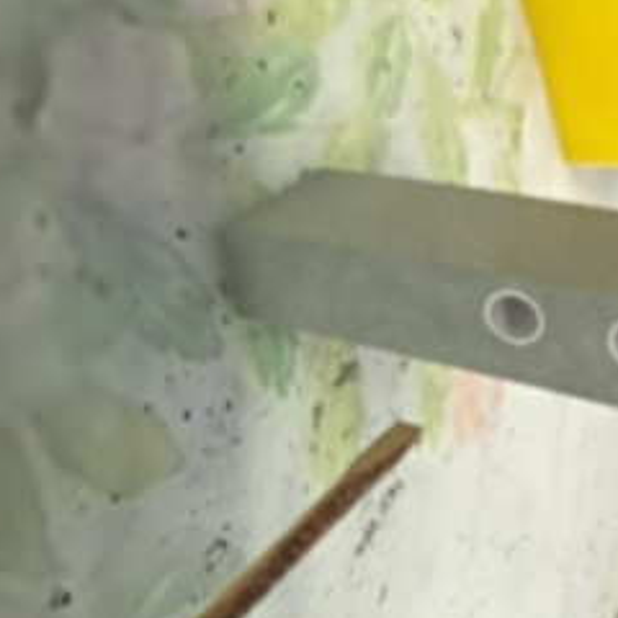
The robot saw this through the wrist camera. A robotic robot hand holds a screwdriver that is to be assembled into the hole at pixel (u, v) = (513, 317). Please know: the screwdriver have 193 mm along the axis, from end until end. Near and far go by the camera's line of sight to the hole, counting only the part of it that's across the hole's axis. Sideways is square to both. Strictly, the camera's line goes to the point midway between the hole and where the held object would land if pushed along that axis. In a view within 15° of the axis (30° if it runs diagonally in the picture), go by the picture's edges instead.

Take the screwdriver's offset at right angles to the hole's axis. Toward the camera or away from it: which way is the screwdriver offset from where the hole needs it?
Away
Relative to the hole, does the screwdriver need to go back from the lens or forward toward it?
Forward toward the lens, 9.4 mm.
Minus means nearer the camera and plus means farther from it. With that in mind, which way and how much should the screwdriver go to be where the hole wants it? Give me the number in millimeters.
-9.4 mm
